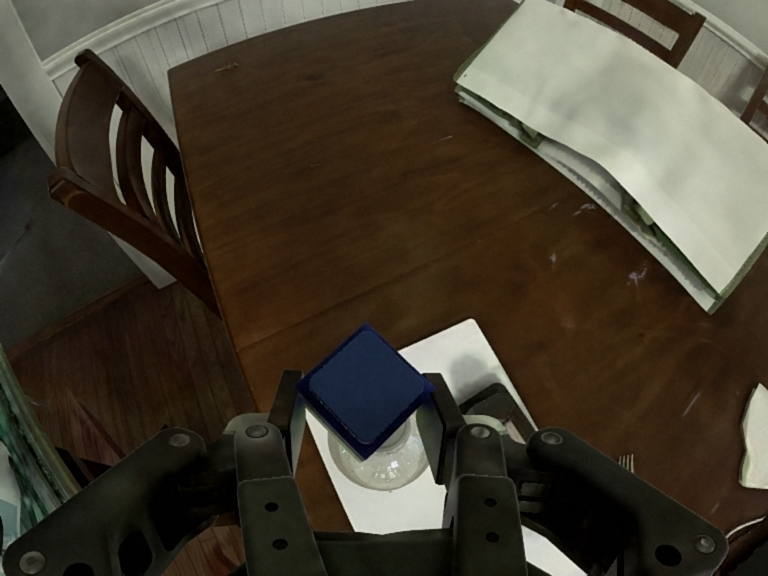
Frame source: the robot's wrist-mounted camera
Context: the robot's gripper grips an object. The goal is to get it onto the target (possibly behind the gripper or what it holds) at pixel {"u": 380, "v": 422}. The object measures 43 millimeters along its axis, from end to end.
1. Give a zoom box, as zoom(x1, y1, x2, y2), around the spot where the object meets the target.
zoom(270, 320, 460, 510)
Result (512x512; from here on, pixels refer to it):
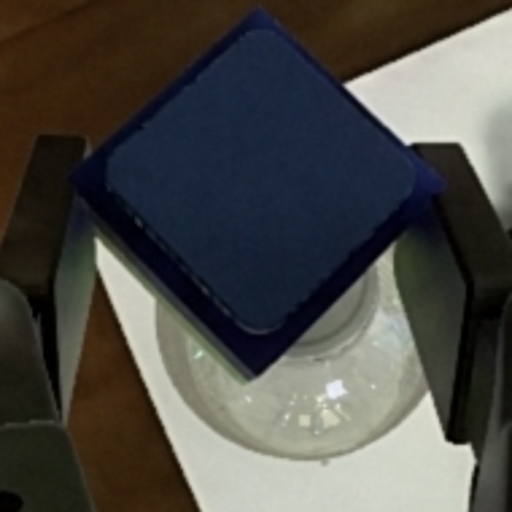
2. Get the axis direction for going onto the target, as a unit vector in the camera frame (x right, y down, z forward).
[0.01, 0.49, 0.87]
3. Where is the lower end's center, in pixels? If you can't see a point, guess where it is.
[242, 238]
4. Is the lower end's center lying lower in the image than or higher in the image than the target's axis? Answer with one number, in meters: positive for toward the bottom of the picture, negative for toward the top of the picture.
-0.0020
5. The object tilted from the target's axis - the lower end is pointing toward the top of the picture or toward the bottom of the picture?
Up
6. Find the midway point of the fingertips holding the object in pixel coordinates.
[248, 201]
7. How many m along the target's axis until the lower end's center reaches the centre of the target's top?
Can't tell exactly from nearly end-on: roughly 0.0160 to 0.0350 m. A side view would settle it.
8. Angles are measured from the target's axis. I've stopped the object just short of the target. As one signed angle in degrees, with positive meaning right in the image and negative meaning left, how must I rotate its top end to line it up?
-7°
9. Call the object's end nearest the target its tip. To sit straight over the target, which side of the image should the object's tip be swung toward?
Right
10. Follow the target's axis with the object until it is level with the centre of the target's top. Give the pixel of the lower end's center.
[252, 265]
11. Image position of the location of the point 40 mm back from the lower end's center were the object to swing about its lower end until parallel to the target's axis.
[217, 167]
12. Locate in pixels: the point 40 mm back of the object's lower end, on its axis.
[259, 180]
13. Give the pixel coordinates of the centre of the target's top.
[296, 276]
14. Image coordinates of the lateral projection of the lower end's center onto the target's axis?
[292, 251]
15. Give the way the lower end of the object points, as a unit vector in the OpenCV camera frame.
[-0.10, 0.45, 0.88]
